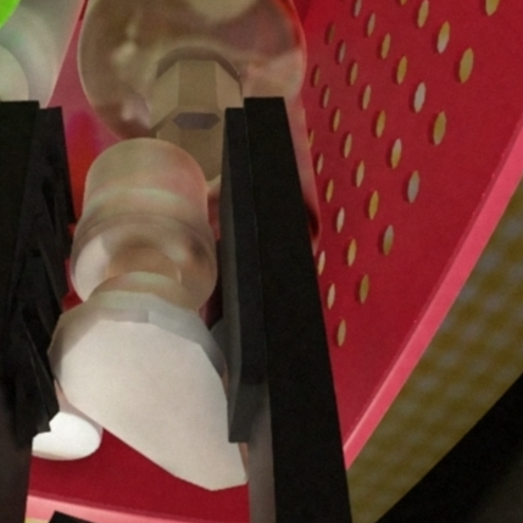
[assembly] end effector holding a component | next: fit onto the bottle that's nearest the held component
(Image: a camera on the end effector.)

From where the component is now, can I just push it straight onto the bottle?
No. Move the component 9.5 mm to the right and 5.5 mm toward the viewer. Then guide it straight on.

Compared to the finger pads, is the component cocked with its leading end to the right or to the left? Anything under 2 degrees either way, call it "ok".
ok
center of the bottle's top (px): (196,148)
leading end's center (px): (145,190)
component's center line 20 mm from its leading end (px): (140,254)
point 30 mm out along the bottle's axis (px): (196,241)
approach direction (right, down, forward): [0.09, -0.51, 0.85]
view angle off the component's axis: 34 degrees
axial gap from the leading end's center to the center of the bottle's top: 7.7 mm
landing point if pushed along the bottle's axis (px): (148,169)
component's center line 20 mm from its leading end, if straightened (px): (139,255)
